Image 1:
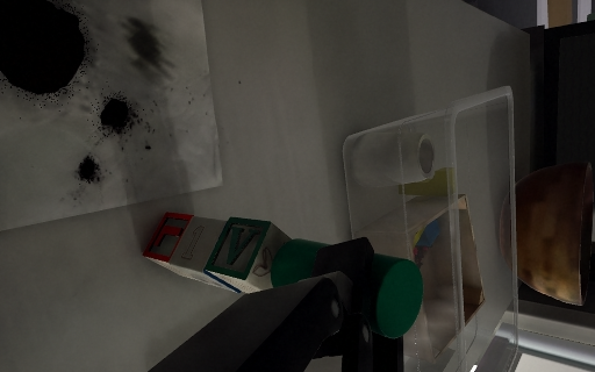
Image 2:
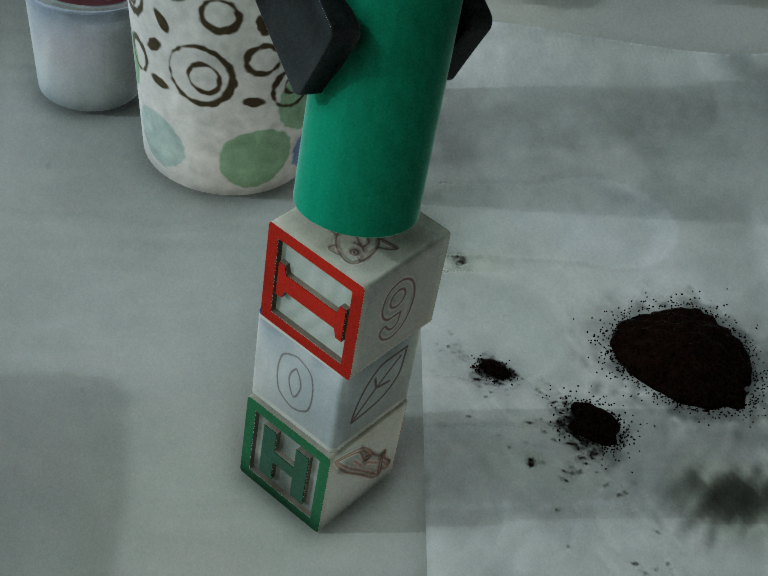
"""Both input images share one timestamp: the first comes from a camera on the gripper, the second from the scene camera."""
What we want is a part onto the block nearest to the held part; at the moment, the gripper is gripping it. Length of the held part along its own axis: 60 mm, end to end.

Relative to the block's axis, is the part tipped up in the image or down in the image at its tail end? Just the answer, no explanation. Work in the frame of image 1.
down
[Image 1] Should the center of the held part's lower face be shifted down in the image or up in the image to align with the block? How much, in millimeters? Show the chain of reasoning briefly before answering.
Leading end at [294, 268], block at [277, 263]
Gap along the axis ≈ 8.0 mm
Pushed straight on, it lands at [281, 265]
Its miss has a component of 1.3 px down in the image
Scale that way ≈ 2.11 px/mm
Offset = 1.3 / 2.11 = 0.6 mm
=> up, 0.6 mm
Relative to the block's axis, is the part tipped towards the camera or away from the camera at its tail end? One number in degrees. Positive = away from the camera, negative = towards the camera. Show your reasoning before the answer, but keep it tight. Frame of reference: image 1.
Leading end at [294, 268]
50 mm back along its center line: [378, 294]
If it were straight, that would be at [390, 289]
The difference has a component of 9.7 px towards the camera
At about 1.17 px/mm, that's 9.7 / 1.17 = 8.3 mm
Its tail end leans asin(8.3 / 50) = 10° that way, so its leading end points away from the camera
=> -10
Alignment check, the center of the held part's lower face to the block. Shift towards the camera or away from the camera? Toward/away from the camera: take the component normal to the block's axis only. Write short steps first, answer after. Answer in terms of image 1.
Image 1: leading end at [294, 268], block at [277, 263]
Image 2: leading end at [356, 205], block at [361, 225]
Let g be the gap along the axis, d the offset away from image 1's camera, and s the offset downward in image 1
s ≈ 0.6 mm
In image 1 it looks 8.3 mm out along the axis: 0.75 g + 0.66 d = 8.3
In image 2 it looks 4.3 mm out along the axis: 0.77 g - 0.59 d + 0.22 s = 4.3
Solving: g = 8.0 mm, d = 3.4 mm
=> towards
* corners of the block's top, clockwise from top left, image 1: [271, 221], [304, 248], [282, 304], [245, 280]
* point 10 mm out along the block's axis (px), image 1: [293, 266]
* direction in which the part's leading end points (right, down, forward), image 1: [-0.64, -0.04, 0.76]
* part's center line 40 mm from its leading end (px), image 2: [382, 37]
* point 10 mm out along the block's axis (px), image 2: [366, 191]
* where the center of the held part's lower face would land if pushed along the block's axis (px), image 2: [351, 233]
